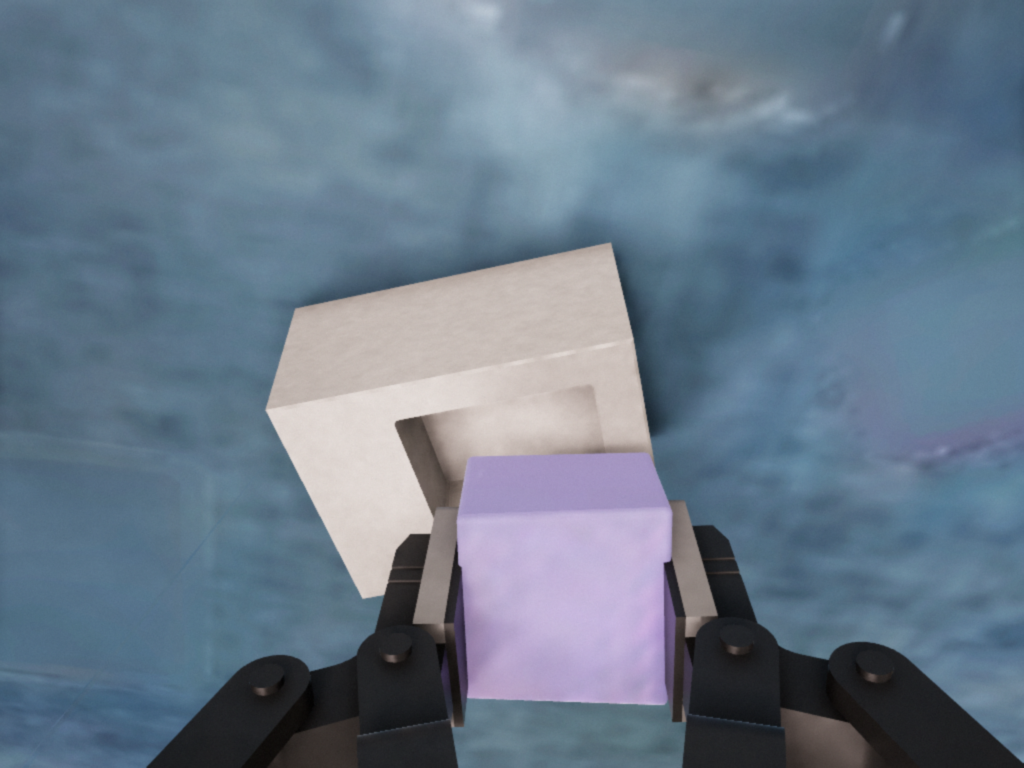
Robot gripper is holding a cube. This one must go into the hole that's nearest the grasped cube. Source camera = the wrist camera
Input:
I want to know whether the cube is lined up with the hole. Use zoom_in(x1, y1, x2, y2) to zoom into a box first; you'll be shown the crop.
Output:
zoom_in(420, 260, 910, 750)
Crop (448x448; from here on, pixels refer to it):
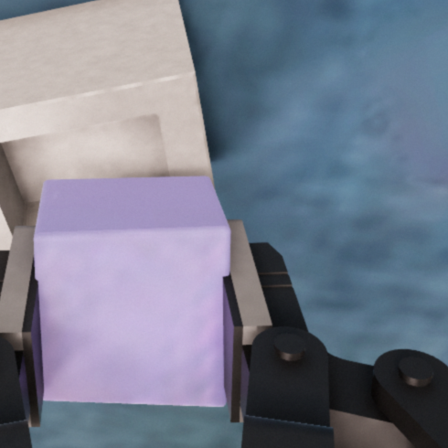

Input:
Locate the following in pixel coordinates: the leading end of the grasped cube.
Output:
[128, 251]

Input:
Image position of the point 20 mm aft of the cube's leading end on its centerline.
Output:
[129, 286]

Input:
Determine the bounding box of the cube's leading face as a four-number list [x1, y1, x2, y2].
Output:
[43, 174, 210, 324]

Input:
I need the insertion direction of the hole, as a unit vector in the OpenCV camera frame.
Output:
[-0.03, -0.62, 0.79]

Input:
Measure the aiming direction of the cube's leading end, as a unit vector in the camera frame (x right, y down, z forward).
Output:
[0.04, -0.20, 0.98]

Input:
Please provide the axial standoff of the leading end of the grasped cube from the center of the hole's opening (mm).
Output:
17.3 mm

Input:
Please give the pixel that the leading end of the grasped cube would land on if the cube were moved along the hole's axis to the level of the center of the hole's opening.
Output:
[123, 199]

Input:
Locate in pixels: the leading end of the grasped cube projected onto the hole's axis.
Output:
[87, 246]

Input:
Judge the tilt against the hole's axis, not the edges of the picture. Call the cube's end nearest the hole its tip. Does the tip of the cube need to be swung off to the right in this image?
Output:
No.

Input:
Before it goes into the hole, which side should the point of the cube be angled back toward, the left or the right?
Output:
It should be angled back toward the left.

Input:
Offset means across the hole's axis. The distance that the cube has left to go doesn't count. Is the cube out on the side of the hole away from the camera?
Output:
Yes

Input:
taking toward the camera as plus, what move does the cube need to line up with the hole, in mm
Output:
+2.7 mm

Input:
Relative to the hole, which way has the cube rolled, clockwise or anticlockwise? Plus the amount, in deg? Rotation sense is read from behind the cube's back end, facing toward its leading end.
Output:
clockwise, 10 deg

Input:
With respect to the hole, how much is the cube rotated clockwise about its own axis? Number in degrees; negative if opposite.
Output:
10

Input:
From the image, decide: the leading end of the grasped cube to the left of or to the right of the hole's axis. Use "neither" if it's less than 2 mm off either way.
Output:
right

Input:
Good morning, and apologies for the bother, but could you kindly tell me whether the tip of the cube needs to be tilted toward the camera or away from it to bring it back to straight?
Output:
Toward

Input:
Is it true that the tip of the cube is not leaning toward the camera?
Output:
Yes

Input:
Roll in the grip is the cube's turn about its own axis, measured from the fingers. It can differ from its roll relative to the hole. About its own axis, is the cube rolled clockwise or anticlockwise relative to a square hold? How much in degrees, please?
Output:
0 deg
